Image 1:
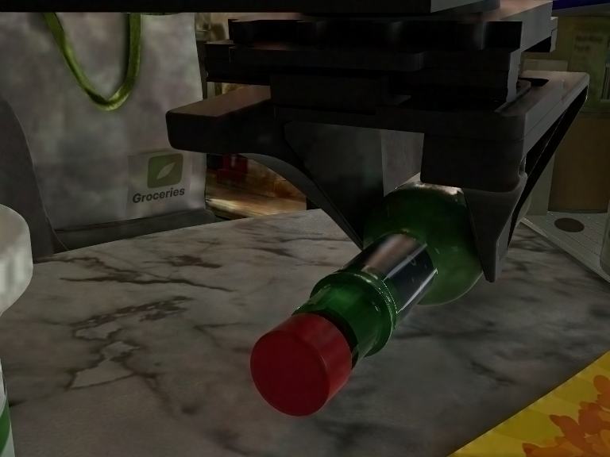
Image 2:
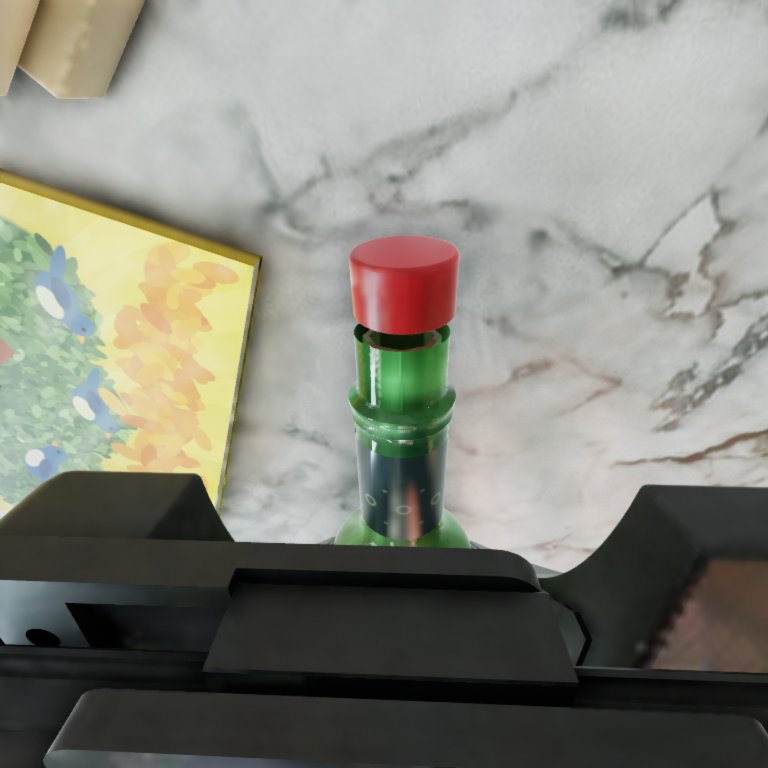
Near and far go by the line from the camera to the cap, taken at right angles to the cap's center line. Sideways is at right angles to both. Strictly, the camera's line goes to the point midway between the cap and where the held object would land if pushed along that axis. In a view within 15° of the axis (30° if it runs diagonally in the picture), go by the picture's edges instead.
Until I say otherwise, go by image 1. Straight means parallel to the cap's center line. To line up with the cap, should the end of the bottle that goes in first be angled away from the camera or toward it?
toward
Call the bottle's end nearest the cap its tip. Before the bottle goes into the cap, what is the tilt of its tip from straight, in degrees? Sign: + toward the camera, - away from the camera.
-4°
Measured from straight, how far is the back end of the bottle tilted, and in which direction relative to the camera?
4°, toward the camera
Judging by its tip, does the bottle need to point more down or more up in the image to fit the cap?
up
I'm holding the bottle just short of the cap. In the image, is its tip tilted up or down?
Down
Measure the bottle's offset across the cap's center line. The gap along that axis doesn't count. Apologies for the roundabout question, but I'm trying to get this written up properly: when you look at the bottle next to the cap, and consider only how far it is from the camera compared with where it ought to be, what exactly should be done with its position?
Move it farther from the camera
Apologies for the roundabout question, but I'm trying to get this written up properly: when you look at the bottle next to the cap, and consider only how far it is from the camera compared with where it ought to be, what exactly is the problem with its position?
It's too close to the camera
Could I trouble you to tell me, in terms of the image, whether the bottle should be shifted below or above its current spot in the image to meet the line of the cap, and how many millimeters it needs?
Below, 1 mm
